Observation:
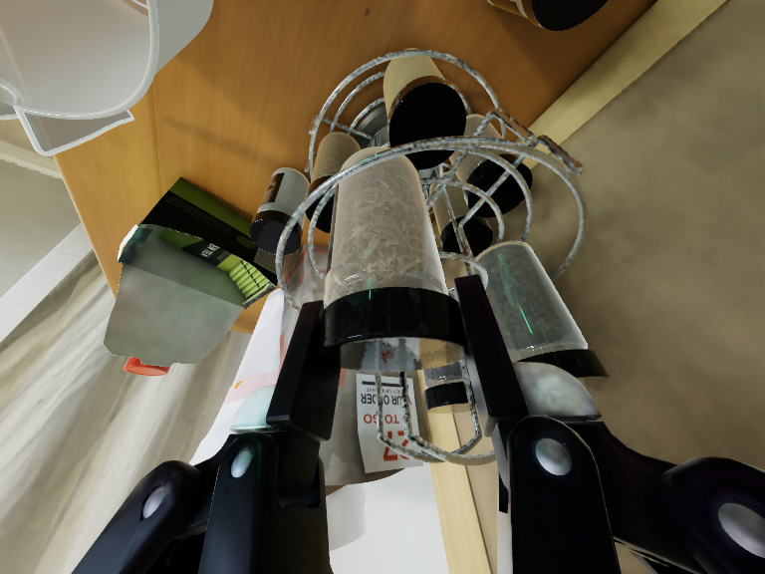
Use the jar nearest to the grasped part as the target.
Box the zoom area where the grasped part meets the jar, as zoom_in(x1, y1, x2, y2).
zoom_in(270, 180, 510, 420)
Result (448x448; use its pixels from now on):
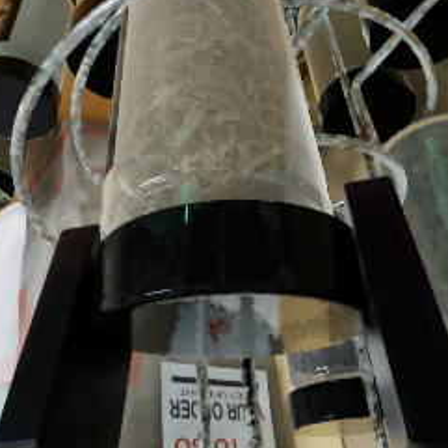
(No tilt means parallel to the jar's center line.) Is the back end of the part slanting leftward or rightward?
It slants leftward.
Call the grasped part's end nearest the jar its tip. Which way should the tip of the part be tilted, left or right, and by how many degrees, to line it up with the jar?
Left, 2 degrees
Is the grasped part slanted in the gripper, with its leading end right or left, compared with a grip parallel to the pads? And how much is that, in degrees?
right, 1 deg
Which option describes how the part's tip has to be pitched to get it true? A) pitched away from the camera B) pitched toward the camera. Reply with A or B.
A
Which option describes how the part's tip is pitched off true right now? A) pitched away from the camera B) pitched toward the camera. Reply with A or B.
B
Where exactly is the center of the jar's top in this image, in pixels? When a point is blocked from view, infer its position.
(217, 244)
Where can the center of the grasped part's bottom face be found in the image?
(228, 261)
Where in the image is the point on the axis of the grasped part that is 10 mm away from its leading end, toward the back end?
(230, 317)
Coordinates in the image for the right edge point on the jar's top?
(333, 235)
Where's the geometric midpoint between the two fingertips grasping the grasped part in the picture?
(227, 231)
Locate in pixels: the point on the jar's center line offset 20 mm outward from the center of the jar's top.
(226, 356)
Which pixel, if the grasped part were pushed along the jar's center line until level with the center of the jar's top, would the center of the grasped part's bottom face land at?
(226, 244)
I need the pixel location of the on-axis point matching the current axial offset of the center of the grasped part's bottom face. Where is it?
(219, 261)
